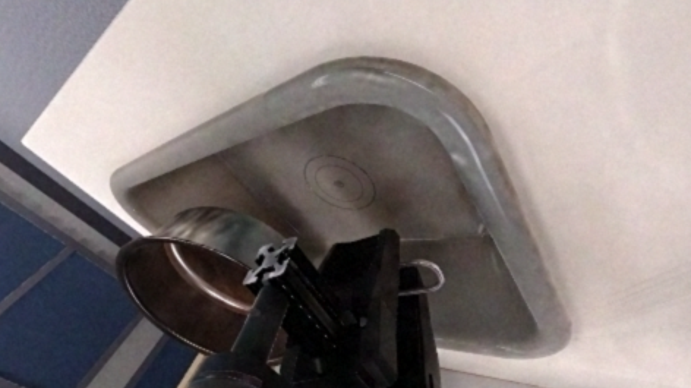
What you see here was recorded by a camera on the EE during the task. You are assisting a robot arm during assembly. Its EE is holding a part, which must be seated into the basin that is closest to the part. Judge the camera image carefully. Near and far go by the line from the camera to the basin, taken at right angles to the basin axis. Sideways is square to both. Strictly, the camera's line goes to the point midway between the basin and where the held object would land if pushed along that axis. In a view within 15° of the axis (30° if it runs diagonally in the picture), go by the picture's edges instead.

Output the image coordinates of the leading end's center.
(241, 262)

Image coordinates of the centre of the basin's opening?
(297, 264)

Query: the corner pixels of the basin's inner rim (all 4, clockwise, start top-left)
(105, 194), (411, 69), (559, 360), (265, 318)

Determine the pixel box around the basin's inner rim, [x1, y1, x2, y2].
[105, 69, 559, 360]

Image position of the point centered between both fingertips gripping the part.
(380, 258)

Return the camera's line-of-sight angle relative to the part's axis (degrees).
61

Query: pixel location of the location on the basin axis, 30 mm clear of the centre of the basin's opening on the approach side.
(268, 320)

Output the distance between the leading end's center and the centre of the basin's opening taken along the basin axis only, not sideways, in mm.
8.4

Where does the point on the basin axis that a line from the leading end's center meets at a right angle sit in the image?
(289, 278)

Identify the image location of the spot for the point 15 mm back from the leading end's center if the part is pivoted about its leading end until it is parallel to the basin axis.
(223, 288)

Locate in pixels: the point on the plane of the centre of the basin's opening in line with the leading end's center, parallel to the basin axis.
(249, 249)

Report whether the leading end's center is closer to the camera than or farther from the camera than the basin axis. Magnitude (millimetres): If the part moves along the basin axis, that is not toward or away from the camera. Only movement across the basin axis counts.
13.8 mm farther

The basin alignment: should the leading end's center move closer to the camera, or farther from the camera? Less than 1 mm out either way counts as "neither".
Closer

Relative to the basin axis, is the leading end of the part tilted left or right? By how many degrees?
1° left

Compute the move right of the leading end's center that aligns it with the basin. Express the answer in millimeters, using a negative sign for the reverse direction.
28.1

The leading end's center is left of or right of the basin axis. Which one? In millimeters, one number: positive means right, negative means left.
-28.1

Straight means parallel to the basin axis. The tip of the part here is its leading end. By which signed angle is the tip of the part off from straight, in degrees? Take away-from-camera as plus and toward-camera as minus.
+11°

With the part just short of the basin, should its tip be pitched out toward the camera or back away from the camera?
Out toward the camera
